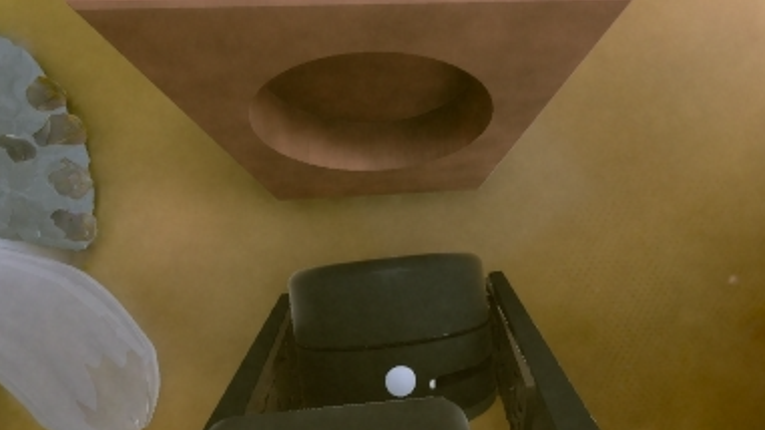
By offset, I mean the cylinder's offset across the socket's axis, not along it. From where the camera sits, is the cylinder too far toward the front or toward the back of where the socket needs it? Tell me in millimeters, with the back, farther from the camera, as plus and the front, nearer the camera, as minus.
+20.2 mm
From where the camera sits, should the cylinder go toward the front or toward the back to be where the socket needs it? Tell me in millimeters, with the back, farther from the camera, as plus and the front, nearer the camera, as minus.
-20.2 mm
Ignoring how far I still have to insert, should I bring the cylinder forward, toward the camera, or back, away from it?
I should bring it forward.
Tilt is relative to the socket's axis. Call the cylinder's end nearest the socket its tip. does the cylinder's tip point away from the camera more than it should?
no
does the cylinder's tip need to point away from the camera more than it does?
yes
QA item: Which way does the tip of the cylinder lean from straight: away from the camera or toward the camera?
The tip leans 4° toward the camera.
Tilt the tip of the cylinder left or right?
Right
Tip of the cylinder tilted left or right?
Left
